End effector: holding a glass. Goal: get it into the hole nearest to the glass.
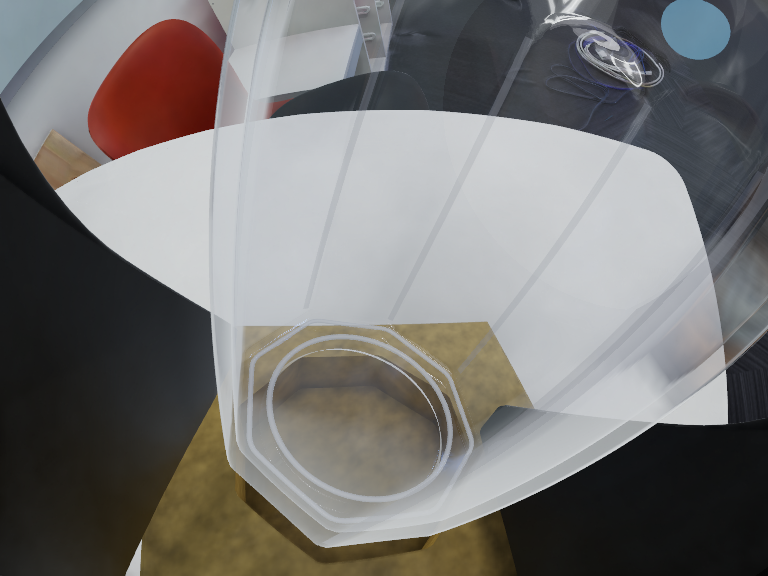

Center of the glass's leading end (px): [356, 423]
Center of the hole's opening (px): [354, 443]
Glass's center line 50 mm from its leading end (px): [441, 283]
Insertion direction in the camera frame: [-0.16, 0.79, 0.60]
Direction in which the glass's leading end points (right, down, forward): [-0.35, 0.73, 0.58]
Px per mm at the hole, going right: 3.4
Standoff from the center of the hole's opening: 12.1 mm
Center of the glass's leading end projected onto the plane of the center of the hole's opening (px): [351, 444]
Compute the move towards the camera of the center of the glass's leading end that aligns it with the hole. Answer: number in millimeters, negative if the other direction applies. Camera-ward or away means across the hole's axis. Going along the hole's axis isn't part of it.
-0.4
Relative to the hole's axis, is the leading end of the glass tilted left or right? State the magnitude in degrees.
Left, 11°
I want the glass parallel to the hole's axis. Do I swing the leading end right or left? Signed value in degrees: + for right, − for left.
11
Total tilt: 11°
